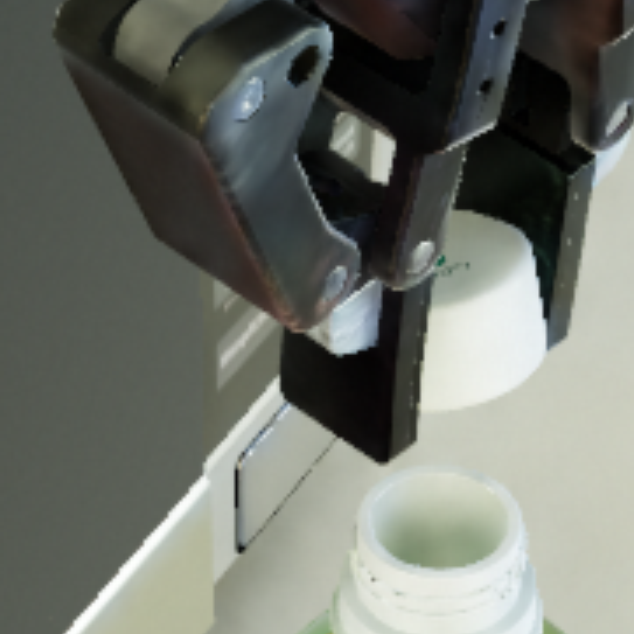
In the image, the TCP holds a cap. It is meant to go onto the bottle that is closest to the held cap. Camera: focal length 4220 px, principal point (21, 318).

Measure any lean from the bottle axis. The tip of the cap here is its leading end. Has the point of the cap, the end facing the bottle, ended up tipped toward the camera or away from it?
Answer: Toward the camera

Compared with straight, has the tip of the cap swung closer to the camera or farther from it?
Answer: closer

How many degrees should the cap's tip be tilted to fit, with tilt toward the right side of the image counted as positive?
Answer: -9°

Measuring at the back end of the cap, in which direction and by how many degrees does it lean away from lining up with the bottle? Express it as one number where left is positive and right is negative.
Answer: +9°
